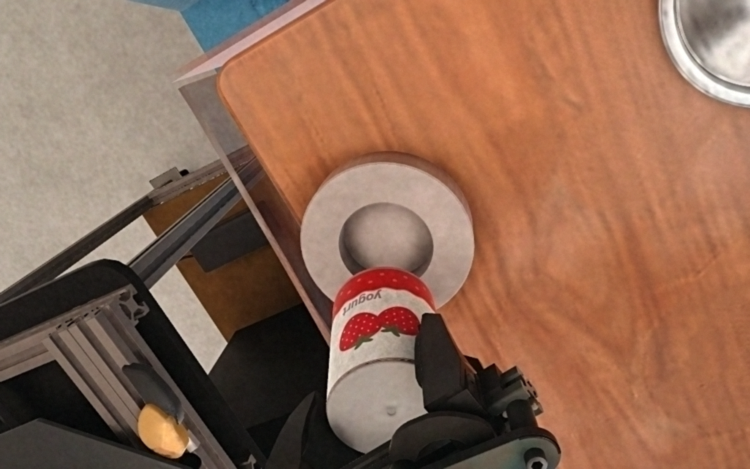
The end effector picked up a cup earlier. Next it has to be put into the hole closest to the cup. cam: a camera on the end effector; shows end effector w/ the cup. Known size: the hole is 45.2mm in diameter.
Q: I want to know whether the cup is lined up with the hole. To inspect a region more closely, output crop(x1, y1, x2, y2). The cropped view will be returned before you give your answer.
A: crop(270, 159, 580, 469)
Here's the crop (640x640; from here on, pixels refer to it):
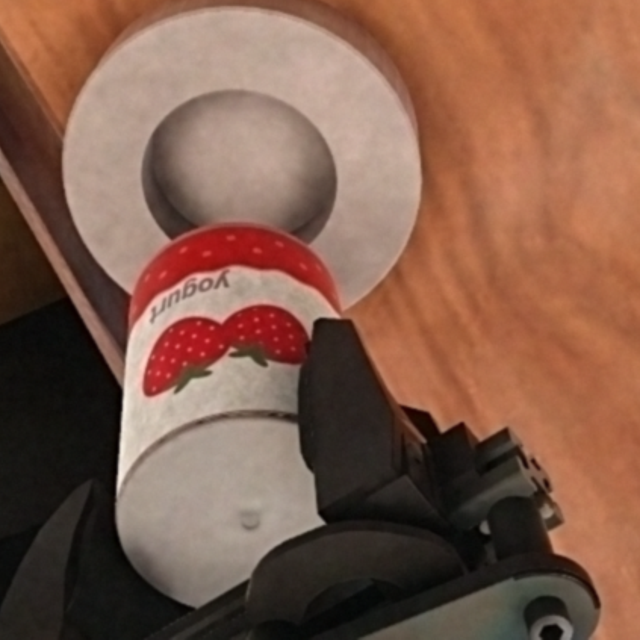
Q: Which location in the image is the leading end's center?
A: (234, 309)
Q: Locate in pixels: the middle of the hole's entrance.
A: (238, 181)
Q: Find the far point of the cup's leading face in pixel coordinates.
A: (214, 389)
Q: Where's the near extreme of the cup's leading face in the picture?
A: (256, 222)
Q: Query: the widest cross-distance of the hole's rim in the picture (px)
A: 197 px
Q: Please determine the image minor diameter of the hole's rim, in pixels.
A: 177 px
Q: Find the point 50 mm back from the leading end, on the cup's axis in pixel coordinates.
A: (247, 478)
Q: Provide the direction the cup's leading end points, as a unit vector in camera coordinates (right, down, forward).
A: [-0.03, -0.47, 0.88]
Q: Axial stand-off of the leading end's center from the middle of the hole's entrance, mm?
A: 31 mm
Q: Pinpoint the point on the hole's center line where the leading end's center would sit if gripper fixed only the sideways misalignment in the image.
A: (221, 245)
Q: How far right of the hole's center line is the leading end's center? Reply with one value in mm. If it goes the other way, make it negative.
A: 6
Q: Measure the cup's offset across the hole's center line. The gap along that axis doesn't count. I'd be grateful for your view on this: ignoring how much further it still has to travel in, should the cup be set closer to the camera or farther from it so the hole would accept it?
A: closer
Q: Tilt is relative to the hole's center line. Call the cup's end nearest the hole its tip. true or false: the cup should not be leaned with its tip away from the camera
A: false
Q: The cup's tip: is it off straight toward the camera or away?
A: Toward, by 2°.
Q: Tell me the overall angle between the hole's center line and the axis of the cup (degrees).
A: 10°
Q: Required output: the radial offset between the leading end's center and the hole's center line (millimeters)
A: 15 mm
